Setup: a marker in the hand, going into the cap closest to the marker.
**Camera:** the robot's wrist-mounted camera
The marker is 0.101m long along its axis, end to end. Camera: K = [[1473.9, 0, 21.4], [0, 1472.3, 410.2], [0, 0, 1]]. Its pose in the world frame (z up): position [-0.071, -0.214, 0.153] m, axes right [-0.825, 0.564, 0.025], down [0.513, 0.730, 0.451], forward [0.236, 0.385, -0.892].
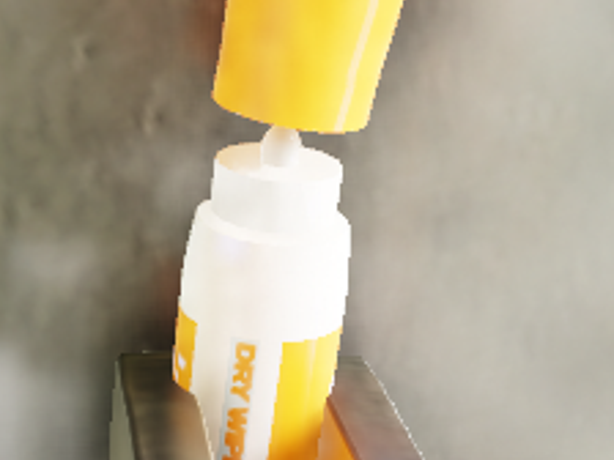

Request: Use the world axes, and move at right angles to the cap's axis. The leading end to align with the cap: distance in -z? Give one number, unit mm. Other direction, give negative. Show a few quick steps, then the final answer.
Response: Move right ≈ 0.2 mm, along [-0.72, 0.65, 0.24]
Move away from the camera ≈ 0.4 mm, along [-0.18, 0.16, -0.97]
z: 0.2 × 0.24 + 0.4 × -0.97 = -0.3 mm
Answer: 0.3

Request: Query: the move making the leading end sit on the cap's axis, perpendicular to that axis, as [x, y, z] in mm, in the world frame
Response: [-0.2, 0.2, -0.3]

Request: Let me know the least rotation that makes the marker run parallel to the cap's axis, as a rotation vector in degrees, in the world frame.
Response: [1, -1, -5]

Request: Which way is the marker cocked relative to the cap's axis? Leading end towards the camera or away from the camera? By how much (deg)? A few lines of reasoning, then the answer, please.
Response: Leading end at x=283, y=124
30 mm back along its center line: x=249, y=391
If it were straight, that would be at x=224, y=391
The difference has a component of 4.1 px away from the camera
At about 3.78 px/mm, that's 4.1 / 3.78 = 1.1 mm
Its rear end leans asin(1.1 / 30) = 2° that way, so its leading end points towards the camera
Answer: 2° towards

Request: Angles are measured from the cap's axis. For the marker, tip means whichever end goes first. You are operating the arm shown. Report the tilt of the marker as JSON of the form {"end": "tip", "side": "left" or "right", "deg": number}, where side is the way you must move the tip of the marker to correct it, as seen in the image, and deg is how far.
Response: {"end": "tip", "side": "right", "deg": 5}
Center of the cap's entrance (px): x=289, y=108
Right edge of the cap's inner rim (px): x=359, y=121
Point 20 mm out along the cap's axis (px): x=248, y=293
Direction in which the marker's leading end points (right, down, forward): [0.04, -0.88, -0.47]
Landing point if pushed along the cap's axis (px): x=287, y=109
